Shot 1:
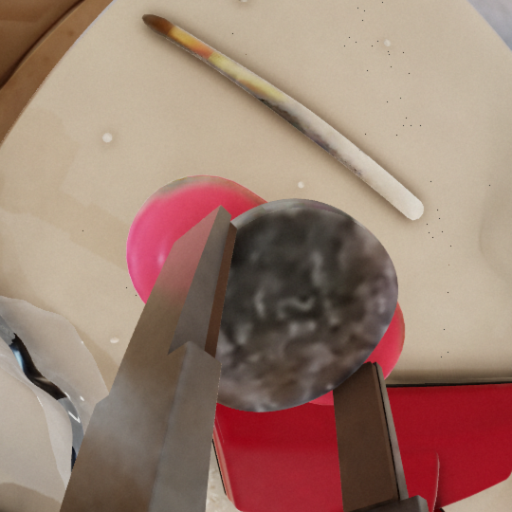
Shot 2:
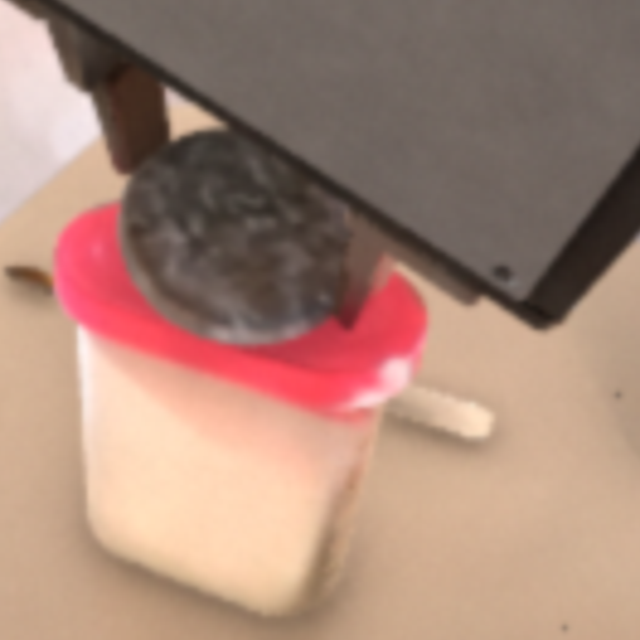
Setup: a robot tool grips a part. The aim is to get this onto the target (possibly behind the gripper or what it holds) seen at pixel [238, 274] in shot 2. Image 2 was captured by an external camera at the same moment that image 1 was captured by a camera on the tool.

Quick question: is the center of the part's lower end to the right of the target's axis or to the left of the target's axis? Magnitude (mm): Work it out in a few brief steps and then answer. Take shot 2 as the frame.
Leading end at x=242, y=241, target at x=238, y=274
Gap along the axis ≈ 10.9 mm
Pushed straight on, it lands at x=240, y=273
Its miss has a component of 1.5 px to the right
Scale that way ≈ 3.81 px/mm
Offset = 1.5 / 3.81 = 0.4 mm
Answer: 0.4 mm right
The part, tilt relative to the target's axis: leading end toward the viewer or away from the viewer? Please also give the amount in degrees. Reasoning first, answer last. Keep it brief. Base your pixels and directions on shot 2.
Leading end at x=242, y=241
10 mm back along its center line: x=251, y=216
If it were straight, that would be at x=245, y=209
The difference has a component of 5.1 px toward the viewer
At about 2.39 px/mm, that's 5.1 / 2.39 = 2.1 mm
Its rear end leans asin(2.1 / 10) = 12° that way, so its leading end points away from the viewer
Answer: 12° away
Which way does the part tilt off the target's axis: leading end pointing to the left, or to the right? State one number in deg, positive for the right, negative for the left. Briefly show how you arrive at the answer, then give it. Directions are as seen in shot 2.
Leading end at x=242, y=241
10 mm back along its center line: x=251, y=216
If it were straight, that would be at x=245, y=209
The difference has a component of 6.3 px to the right
At about 4.02 px/mm, that's 6.3 / 4.02 = 1.6 mm
Its rear end leans asin(1.6 / 10) = 9° that way, so its leading end points to the left
Answer: -9
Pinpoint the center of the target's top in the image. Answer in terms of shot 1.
x=277, y=302
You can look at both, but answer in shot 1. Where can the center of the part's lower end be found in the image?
x=285, y=311
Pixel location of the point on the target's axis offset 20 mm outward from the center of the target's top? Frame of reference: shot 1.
x=289, y=320
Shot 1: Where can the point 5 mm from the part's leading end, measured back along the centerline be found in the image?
x=289, y=319
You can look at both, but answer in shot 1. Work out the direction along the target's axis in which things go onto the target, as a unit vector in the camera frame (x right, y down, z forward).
[-0.23, -0.29, 0.93]
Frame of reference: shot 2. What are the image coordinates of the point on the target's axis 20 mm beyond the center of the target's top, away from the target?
x=243, y=212
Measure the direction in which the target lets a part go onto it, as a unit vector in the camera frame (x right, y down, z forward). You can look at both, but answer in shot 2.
[-0.06, 0.76, 0.65]
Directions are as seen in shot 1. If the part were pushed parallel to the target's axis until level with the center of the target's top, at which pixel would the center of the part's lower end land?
x=278, y=302
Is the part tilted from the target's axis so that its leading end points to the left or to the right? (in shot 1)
left
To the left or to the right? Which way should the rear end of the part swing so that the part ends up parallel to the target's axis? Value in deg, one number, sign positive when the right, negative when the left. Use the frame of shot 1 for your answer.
-5
